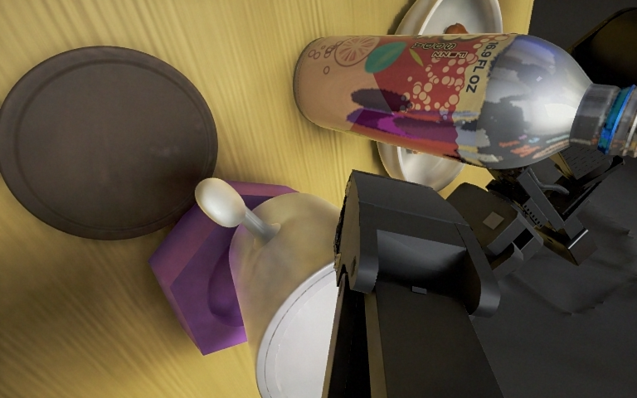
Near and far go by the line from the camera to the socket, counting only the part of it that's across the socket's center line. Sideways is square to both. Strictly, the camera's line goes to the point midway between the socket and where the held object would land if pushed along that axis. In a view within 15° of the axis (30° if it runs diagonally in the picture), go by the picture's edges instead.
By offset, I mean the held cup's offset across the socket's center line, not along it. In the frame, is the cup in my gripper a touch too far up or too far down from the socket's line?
up
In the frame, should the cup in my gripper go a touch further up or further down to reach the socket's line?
down
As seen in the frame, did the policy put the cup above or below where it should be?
Above
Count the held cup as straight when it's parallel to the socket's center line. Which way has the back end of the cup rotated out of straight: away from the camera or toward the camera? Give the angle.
Toward the camera, 18°
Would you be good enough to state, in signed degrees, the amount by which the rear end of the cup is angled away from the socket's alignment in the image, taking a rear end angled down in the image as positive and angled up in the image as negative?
+13°
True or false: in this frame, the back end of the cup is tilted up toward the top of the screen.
False
